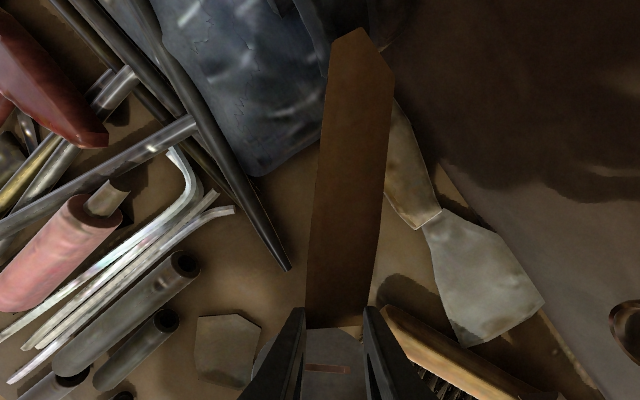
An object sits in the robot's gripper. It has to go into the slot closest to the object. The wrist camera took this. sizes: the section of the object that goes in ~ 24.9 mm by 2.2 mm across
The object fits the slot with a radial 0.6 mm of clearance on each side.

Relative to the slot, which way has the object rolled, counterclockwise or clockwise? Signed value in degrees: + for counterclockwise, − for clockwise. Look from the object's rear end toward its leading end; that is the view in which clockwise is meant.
6.4
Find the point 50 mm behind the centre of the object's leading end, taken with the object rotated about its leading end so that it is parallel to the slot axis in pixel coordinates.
(343, 210)
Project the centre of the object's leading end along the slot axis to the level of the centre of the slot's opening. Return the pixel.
(329, 375)
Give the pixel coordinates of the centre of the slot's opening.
(315, 367)
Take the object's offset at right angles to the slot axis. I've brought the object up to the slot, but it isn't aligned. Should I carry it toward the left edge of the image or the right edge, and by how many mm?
The left edge, 6.4 mm
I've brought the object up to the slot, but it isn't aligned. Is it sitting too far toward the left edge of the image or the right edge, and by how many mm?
The right edge, 6.4 mm
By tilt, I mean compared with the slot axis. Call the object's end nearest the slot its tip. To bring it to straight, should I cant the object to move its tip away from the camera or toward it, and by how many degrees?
Tip toward the camera, 15.1°
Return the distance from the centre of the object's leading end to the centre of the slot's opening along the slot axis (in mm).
24.5 mm
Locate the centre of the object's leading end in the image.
(333, 327)
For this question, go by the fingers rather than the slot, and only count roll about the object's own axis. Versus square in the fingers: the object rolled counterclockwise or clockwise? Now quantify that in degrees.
Counterclockwise, 5.7 deg
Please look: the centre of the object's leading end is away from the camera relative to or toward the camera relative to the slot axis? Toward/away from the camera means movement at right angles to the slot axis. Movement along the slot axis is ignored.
Toward
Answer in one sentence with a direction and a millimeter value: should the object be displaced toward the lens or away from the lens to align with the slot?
It should be displaced 2.6 mm away from the lens.
